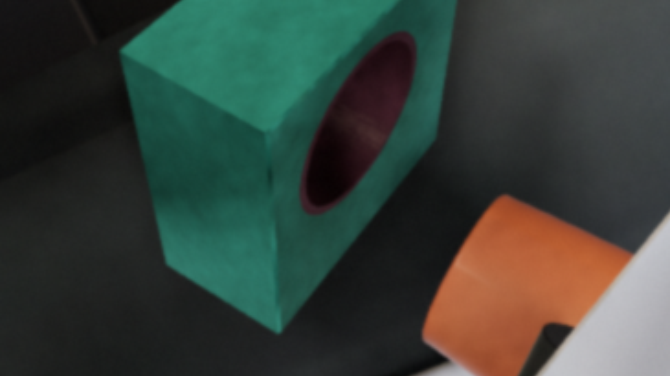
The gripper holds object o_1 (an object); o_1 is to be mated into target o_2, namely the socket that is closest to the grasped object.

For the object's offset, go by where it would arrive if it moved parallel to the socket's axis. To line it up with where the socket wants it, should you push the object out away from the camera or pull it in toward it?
Pull in
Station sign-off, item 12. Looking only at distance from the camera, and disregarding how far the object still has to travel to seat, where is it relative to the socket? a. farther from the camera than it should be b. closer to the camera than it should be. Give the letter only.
a
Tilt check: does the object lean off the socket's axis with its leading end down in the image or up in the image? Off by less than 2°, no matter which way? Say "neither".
neither
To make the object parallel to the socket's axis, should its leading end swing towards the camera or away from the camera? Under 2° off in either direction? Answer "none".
none
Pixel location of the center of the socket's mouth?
[361, 124]
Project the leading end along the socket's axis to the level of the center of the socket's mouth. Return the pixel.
[335, 192]
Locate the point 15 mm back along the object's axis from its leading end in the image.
[528, 303]
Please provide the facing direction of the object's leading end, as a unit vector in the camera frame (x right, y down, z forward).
[-0.86, -0.45, 0.24]
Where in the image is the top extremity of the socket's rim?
[407, 43]
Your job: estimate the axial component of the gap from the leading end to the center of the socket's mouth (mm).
33
